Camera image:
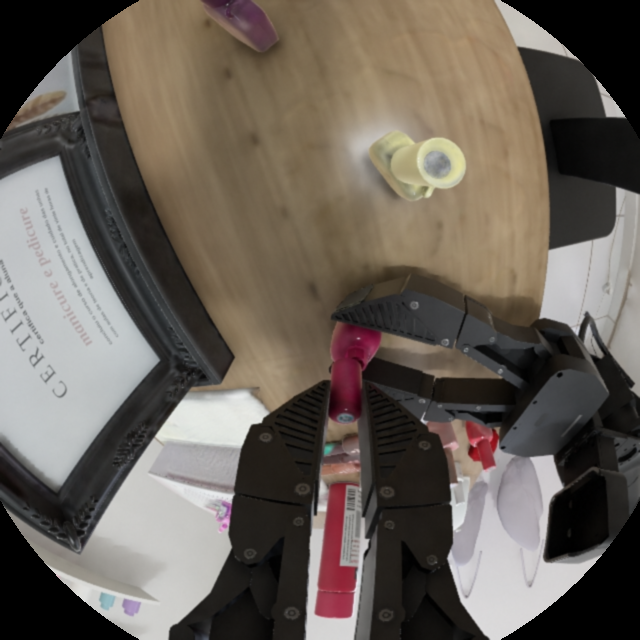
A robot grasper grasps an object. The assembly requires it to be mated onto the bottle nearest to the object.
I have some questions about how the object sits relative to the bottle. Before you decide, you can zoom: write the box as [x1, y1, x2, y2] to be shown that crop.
[280, 320, 390, 430]
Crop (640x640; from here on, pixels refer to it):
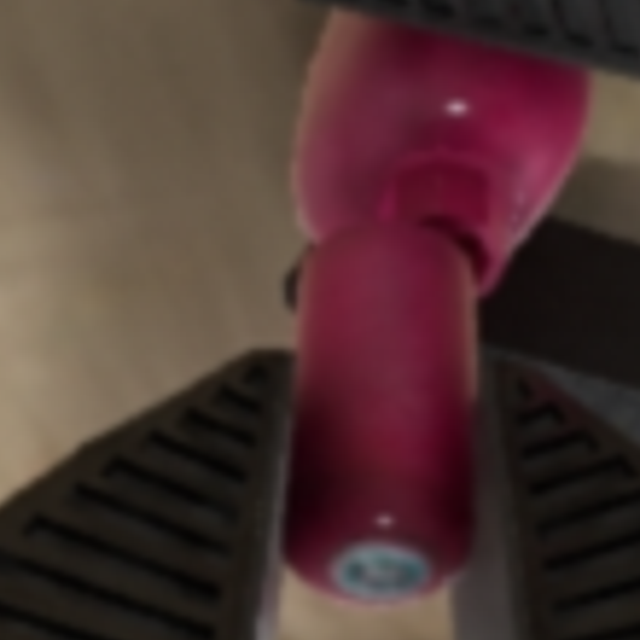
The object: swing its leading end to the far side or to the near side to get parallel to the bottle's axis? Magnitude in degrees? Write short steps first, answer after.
If it were straight, the object would be seen about 44° from end-on
It's seen about 45° from end-on
Its back end leans 45 - 44 = 1° to the far side, so its leading end points to the near side
=> far side, 1°
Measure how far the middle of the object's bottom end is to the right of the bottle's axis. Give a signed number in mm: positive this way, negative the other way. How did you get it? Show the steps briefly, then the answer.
Leading end at (386,278), bottle at (442,263)
Gap along the axis ≈ 1.6 mm
Pushed straight on, it lands at (386,268)
Its miss has a component of 55.4 px left
Scale that way ≈ 9.6 px/mm
Offset = 55.4 / 9.6 = 5.8 mm
=> -5.8
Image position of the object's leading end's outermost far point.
(385,337)
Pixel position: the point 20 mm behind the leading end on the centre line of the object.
(381,428)
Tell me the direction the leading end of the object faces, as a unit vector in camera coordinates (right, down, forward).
[0.10, -0.56, 0.82]
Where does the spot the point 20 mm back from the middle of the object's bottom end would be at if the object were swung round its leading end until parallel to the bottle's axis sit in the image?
(379,425)
